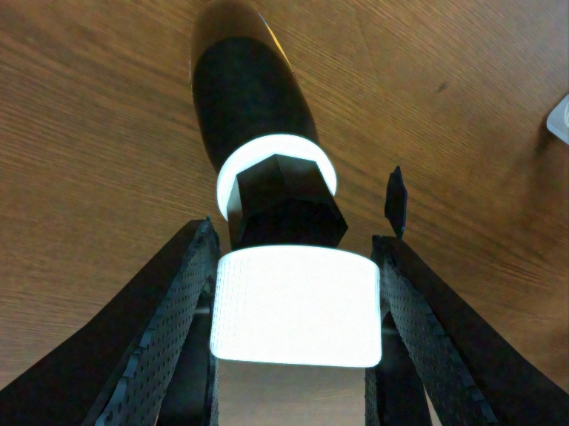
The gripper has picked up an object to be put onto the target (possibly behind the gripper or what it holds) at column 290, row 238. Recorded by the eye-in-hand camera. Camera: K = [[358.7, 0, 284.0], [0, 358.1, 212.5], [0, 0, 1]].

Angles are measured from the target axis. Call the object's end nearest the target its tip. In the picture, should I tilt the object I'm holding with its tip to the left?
Yes

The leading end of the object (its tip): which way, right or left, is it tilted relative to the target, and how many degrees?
Right, 18°

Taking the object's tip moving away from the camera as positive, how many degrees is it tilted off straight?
-22°

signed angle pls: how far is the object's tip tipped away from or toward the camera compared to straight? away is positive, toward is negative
-22°
